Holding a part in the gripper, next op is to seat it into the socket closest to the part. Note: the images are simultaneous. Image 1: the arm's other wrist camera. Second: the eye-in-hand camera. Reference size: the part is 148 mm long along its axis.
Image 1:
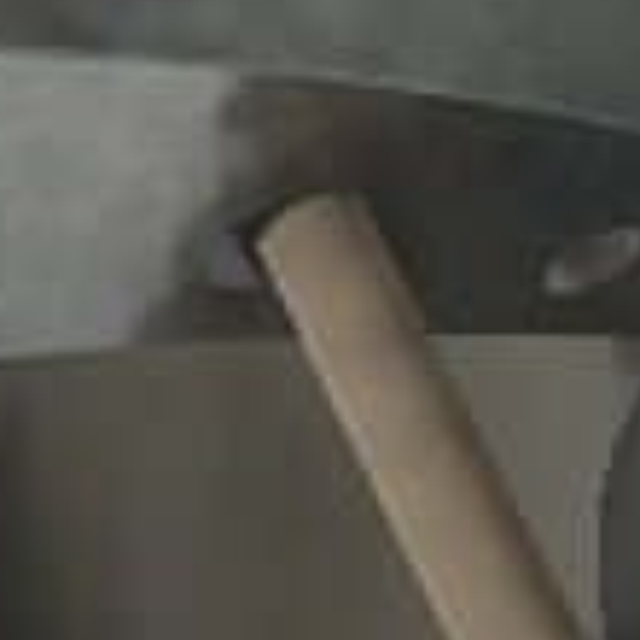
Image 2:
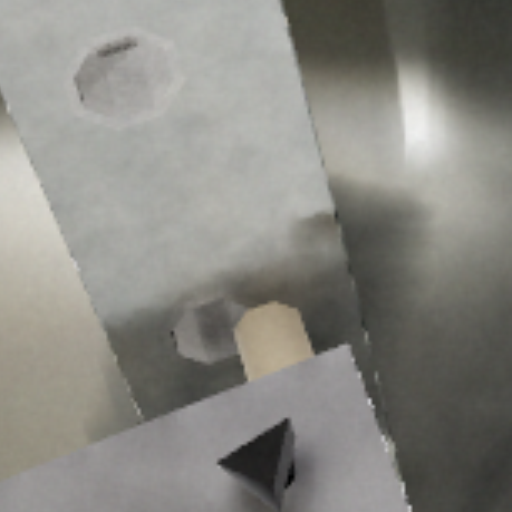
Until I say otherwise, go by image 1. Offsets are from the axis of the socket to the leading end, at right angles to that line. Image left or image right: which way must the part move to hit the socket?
Image left
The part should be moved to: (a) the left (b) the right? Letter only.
a
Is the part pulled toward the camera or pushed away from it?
pulled
